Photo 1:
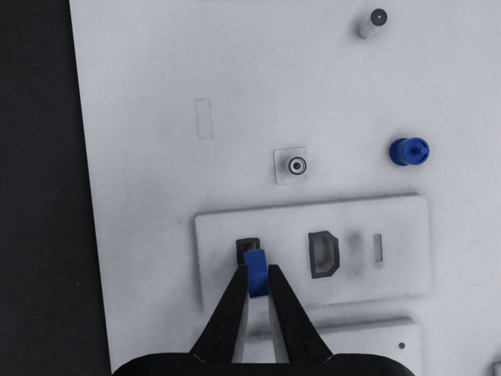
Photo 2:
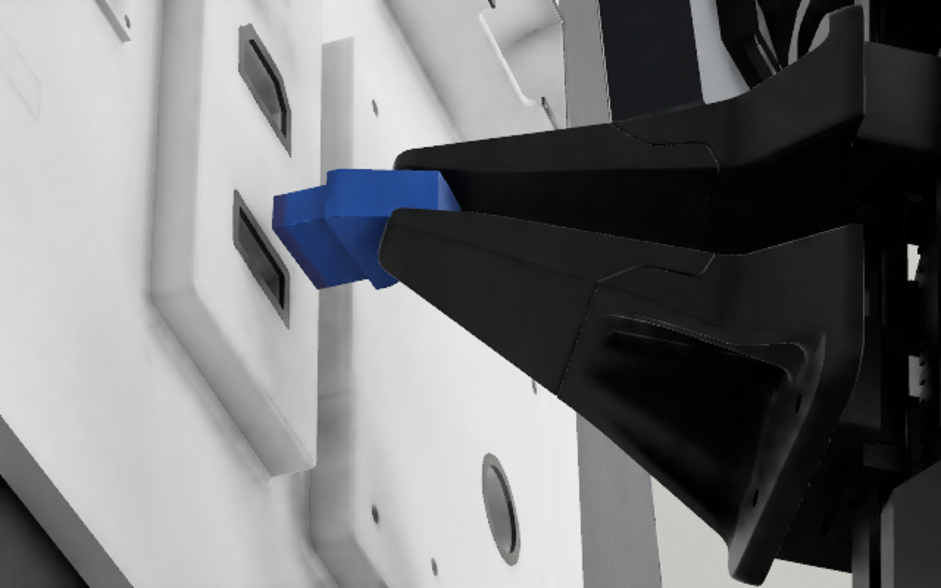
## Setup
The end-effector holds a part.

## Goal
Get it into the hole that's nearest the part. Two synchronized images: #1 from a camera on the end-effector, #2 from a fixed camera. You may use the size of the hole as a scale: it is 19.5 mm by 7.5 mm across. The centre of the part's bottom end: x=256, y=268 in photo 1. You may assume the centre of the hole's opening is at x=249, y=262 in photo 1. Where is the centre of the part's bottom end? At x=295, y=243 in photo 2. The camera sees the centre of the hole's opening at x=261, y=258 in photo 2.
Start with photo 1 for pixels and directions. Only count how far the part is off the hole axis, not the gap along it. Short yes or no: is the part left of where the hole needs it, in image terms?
No

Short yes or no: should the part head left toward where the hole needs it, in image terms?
Yes

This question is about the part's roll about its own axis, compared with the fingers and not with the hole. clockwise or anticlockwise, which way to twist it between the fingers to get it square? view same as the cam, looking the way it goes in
clockwise

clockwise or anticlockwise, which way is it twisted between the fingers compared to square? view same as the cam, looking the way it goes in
anticlockwise

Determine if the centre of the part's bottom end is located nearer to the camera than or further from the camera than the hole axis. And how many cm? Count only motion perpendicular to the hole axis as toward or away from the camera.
0.24 cm further

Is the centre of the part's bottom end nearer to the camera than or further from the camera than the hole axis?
further

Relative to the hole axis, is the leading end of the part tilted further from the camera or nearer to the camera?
further

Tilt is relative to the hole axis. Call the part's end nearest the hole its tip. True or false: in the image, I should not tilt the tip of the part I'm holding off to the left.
False

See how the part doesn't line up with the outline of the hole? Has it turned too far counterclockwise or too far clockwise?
counterclockwise
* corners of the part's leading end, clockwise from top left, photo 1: x=247, y=250, x=260, y=248, x=266, y=286, x=253, y=288
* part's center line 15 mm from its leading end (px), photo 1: x=257, y=276
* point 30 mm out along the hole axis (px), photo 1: x=253, y=280
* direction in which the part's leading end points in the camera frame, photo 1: [0.00, -0.04, 1.00]
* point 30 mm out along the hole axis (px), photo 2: x=438, y=215
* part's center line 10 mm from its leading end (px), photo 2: x=353, y=231
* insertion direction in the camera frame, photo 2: [-0.94, 0.22, 0.26]
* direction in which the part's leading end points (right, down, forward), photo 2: [-0.93, 0.19, 0.30]
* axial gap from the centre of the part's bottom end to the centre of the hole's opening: 0.50 cm
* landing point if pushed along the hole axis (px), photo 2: x=266, y=250
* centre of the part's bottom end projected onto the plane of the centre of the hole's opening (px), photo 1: x=256, y=265
